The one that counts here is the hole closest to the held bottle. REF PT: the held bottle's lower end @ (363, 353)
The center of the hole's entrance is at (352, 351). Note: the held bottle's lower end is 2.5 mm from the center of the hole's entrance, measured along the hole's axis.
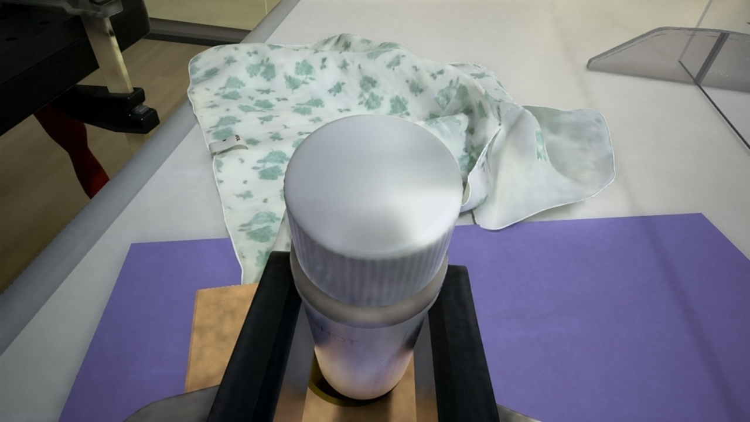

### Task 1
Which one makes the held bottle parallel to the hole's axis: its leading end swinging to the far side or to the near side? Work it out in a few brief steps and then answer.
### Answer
If it were straight, the held bottle would be seen about 29° from end-on
It's seen about 14° from end-on
Its back end leans 29 - 14 = 15° to the near side, so its leading end points to the far side
=> Near side

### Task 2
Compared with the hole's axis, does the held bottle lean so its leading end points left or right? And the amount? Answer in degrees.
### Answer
1° right

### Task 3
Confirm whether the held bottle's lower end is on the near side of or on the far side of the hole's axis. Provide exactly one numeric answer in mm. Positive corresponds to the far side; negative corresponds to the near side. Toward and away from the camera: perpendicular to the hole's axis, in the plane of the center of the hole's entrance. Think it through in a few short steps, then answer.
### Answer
Leading end at (363, 353), hole at (352, 351)
Gap along the axis ≈ 2.5 mm
Pushed straight in, it lands at (362, 357)
Its miss has a component of 5.4 px to the near side
Scale that way ≈ 3.4 px/mm
Offset = 5.4 / 3.4 = 1.6 mm
=> -1.6

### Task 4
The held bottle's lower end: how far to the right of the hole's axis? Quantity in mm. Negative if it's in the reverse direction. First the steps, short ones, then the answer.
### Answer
Leading end at (363, 353), hole at (352, 351)
Gap along the axis ≈ 2.5 mm
Pushed straight in, it lands at (362, 357)
Its miss has a component of 10.8 px right
Scale that way ≈ 3.66 px/mm
Offset = 10.8 / 3.66 = 3.0 mm
=> 3.0

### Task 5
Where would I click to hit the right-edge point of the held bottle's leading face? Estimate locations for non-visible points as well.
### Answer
(406, 356)

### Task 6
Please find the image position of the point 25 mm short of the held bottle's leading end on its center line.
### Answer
(365, 323)

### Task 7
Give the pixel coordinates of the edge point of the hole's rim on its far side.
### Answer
(355, 310)

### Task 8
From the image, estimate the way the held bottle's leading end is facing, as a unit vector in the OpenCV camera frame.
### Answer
[-0.04, 0.54, 0.84]

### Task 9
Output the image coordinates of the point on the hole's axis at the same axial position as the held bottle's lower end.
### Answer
(352, 347)
